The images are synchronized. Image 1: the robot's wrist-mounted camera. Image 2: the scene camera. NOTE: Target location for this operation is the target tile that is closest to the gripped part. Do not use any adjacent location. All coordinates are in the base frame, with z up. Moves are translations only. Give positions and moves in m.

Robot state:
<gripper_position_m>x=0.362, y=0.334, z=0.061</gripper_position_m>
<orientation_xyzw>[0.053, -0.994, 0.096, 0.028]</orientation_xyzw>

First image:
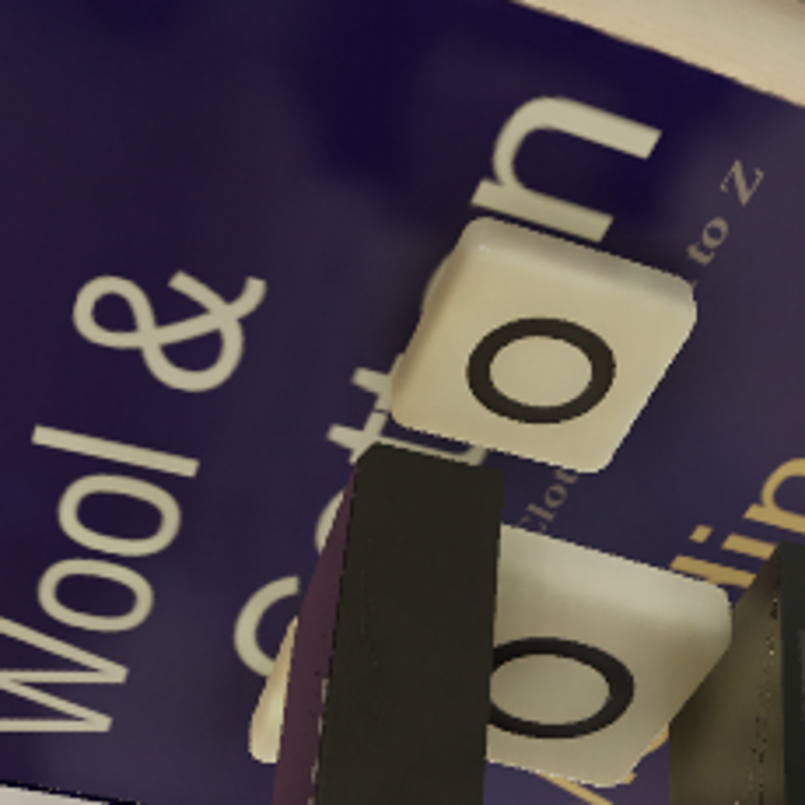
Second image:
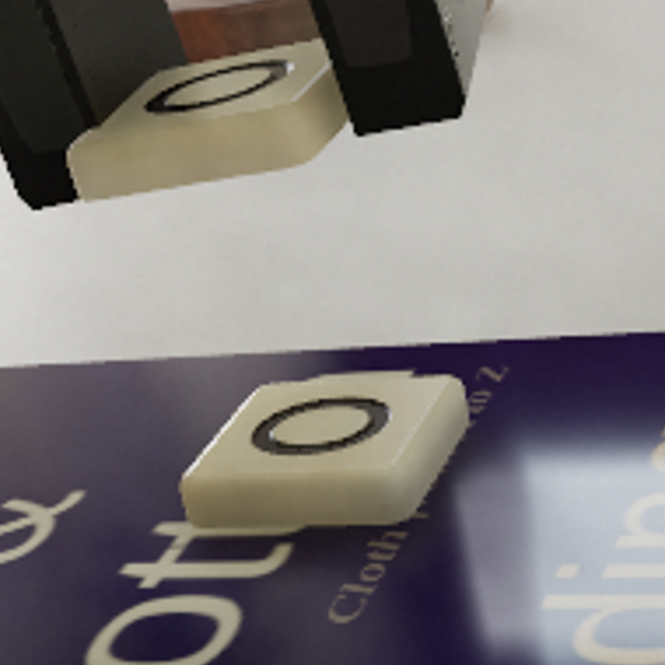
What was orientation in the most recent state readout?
[0.053, -0.994, 0.096, 0.028]
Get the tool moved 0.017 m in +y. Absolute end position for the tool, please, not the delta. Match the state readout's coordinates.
x=0.362, y=0.351, z=0.061
